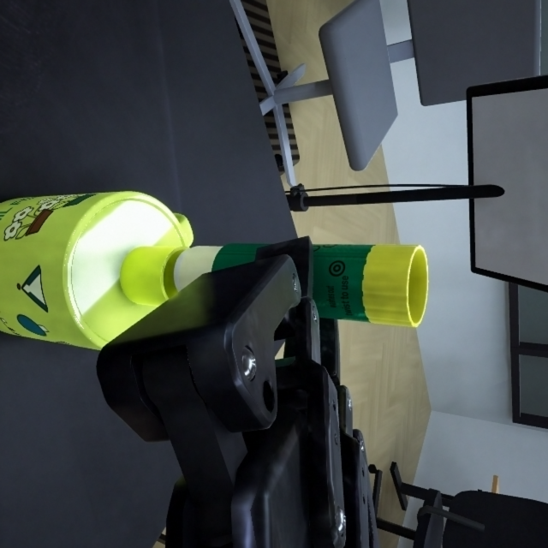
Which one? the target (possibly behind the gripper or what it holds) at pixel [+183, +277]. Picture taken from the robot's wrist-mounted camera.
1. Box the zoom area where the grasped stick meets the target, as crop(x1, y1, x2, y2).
crop(110, 170, 370, 430)
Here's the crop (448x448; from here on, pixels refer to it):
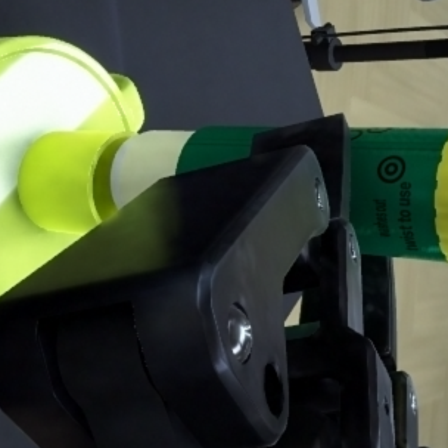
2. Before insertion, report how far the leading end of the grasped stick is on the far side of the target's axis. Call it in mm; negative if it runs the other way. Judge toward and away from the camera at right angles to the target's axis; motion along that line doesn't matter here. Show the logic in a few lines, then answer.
Leading end at (139, 178), target at (127, 185)
Gap along the axis ≈ 2.9 mm
Pushed straight in, it lands at (131, 177)
Its miss has a component of 3.8 px further from the camera
Scale that way ≈ 2.43 px/mm
Offset = 3.8 / 2.43 = 1.6 mm
So: +1.6
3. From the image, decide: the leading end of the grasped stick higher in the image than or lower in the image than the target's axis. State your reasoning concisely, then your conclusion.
Leading end at (139, 178), target at (127, 185)
Gap along the axis ≈ 2.9 mm
Pushed straight in, it lands at (131, 177)
Its miss has a component of 7.8 px toward the top of the picture
Scale that way ≈ 3.52 px/mm
Offset = 7.8 / 3.52 = 2.2 mm
So: Higher
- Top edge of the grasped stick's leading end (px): (142, 134)
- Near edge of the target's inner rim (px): (91, 183)
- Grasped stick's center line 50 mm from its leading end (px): (290, 186)
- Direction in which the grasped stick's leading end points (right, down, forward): [-0.85, -0.04, 0.52]
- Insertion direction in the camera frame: [-0.85, -0.04, 0.53]
